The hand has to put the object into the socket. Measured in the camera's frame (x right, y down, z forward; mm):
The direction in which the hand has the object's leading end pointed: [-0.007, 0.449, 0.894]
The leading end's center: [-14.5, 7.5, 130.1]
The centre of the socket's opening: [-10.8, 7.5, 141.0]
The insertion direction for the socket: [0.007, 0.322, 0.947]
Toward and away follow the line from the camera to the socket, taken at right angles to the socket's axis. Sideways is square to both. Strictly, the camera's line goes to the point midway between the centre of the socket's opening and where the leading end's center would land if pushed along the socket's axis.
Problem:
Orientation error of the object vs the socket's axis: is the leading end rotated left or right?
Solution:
Left
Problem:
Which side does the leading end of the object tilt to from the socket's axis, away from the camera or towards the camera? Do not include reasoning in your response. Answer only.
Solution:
Towards
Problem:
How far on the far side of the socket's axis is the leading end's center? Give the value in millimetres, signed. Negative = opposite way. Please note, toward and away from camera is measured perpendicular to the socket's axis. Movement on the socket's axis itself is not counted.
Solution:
-2.0
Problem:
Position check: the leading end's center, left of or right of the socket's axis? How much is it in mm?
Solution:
Left, 4.6 mm
